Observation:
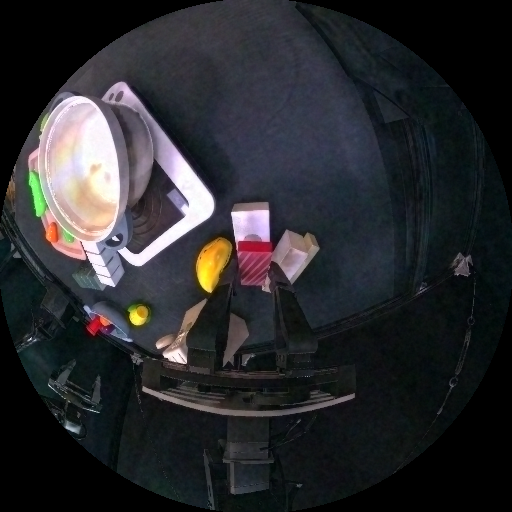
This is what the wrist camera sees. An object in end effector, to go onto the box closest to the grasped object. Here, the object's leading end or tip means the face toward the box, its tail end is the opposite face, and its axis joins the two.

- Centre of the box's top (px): [252, 242]
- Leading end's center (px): [253, 263]
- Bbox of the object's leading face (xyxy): [237, 240, 272, 277]
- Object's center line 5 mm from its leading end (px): [253, 268]
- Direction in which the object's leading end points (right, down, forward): [0.02, -0.89, 0.46]
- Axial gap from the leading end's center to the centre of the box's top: 0.0289 m
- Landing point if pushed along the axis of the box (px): [254, 244]

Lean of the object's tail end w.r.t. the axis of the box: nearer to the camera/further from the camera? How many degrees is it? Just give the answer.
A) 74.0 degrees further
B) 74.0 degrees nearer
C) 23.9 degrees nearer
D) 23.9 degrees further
D

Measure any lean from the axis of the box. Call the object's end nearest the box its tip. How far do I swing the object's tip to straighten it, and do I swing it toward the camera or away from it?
23.9°, away from the camera
